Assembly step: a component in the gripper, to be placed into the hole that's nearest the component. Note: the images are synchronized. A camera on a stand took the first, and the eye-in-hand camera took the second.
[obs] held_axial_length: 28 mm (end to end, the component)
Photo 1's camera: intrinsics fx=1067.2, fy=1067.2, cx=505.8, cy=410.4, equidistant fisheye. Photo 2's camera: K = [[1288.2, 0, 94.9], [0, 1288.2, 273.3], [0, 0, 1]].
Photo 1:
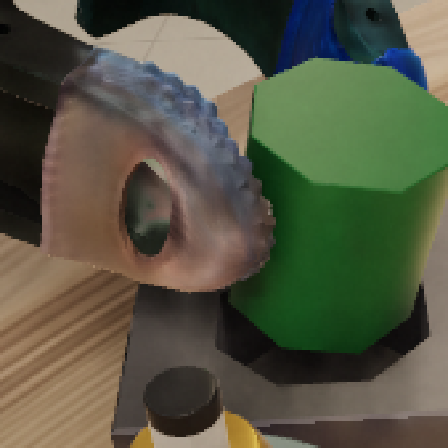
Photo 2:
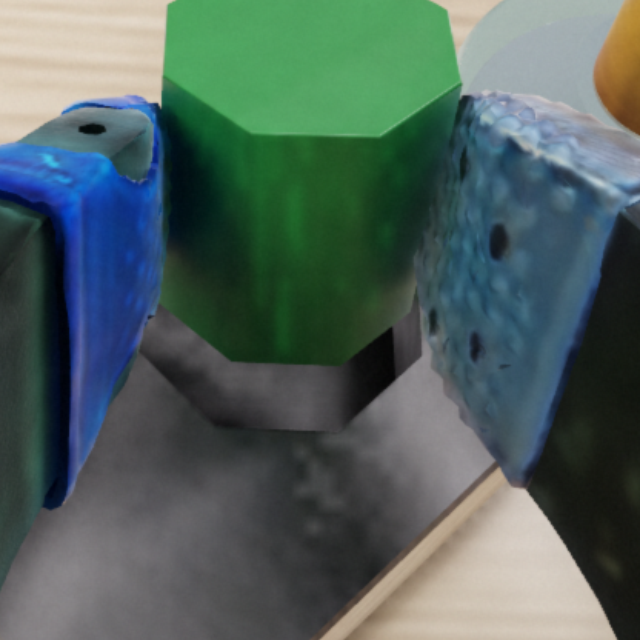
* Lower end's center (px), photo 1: [319, 283]
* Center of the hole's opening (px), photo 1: [322, 313]
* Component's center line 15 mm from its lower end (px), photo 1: [337, 201]
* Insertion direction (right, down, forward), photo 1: [-0.06, 0.73, 0.68]
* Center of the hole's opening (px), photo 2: [275, 296]
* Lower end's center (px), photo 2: [281, 271]
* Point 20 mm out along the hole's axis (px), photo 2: [293, 193]
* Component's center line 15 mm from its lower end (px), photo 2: [295, 157]
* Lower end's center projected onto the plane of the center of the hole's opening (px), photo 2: [277, 296]
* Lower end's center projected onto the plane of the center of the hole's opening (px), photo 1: [321, 314]
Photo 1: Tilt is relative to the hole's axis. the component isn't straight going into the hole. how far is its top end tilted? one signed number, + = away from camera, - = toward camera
-11°
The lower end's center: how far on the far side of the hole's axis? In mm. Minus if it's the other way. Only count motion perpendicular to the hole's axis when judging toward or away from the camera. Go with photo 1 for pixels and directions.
-0.2
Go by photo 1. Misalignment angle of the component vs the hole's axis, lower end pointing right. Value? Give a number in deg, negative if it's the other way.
-10
